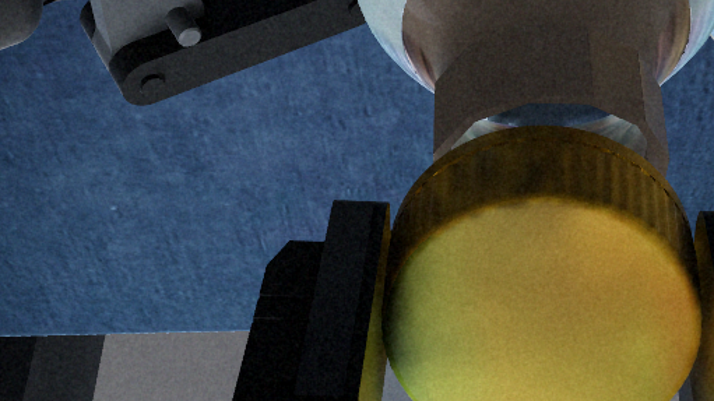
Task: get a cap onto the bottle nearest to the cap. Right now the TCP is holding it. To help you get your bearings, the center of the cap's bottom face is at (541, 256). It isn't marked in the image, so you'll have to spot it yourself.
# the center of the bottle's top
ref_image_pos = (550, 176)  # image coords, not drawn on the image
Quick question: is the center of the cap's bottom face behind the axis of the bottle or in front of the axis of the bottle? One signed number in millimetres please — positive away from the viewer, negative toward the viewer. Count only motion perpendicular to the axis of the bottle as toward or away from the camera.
-5.8
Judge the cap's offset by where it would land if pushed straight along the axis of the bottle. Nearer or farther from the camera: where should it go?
farther
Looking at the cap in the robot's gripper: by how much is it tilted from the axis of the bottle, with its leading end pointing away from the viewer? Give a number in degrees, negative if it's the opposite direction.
19.7
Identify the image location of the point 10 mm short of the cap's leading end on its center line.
(541, 301)
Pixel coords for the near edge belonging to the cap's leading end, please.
(535, 123)
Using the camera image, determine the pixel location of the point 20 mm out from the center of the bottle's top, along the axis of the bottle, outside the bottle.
(556, 293)
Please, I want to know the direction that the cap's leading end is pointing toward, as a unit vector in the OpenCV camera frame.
[-0.01, -0.47, 0.88]
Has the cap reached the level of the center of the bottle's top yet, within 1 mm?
no
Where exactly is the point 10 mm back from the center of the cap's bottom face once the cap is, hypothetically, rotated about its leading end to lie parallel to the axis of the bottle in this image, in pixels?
(544, 320)
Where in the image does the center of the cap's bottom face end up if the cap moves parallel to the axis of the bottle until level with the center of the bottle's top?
(536, 150)
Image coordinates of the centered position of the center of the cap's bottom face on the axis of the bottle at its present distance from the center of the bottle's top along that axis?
(556, 281)
